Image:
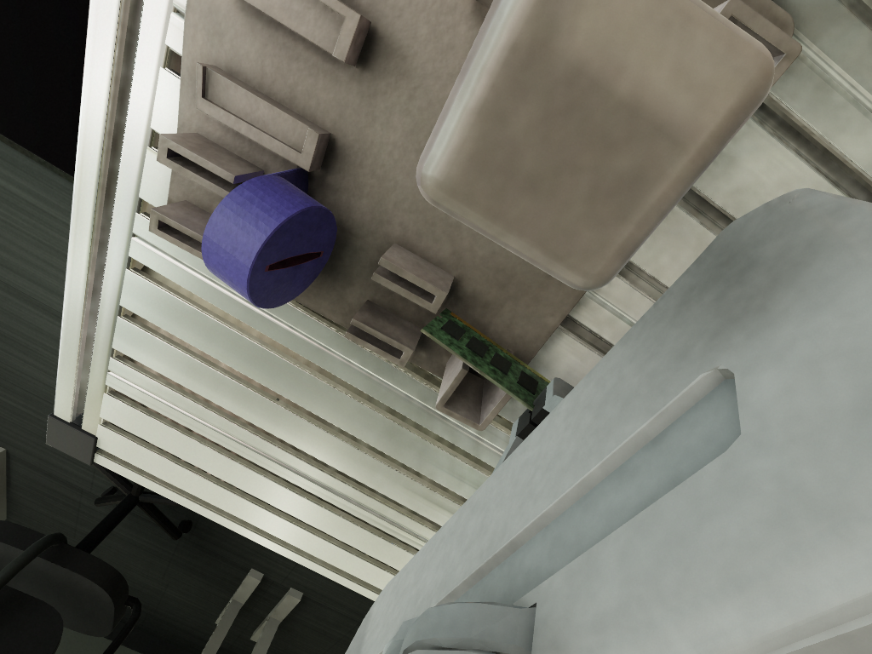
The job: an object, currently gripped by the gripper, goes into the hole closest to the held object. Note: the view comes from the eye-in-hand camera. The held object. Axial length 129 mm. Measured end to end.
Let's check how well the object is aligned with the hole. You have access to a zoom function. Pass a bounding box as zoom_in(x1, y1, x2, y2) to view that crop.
zoom_in(140, 70, 600, 530)
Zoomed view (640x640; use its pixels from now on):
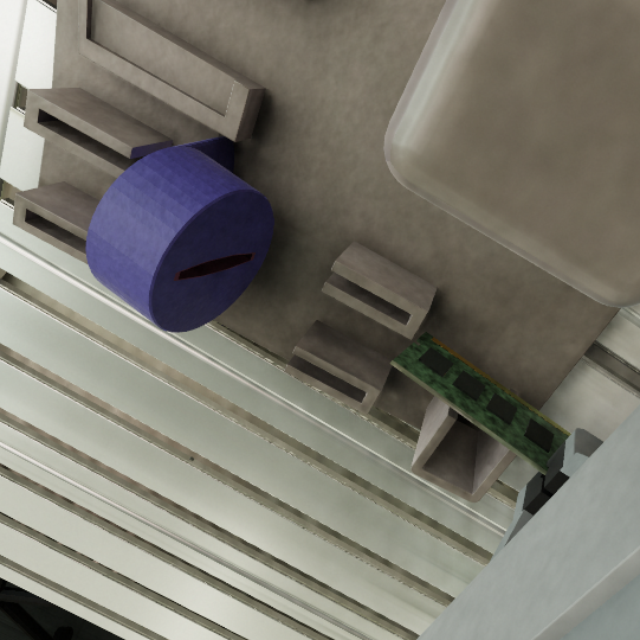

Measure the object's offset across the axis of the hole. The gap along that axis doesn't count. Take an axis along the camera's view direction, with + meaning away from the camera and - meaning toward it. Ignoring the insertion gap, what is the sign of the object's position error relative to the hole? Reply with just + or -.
+

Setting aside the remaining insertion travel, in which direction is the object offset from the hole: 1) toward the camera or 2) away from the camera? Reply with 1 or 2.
2

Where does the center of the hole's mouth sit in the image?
[218, 265]

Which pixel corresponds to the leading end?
[409, 346]

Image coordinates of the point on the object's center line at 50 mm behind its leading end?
[533, 434]

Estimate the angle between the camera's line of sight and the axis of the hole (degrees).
62°

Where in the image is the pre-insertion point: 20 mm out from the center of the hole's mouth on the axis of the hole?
[267, 300]

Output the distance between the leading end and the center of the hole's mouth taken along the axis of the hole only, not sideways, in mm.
61.8 mm

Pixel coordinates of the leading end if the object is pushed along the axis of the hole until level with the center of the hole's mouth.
[266, 245]
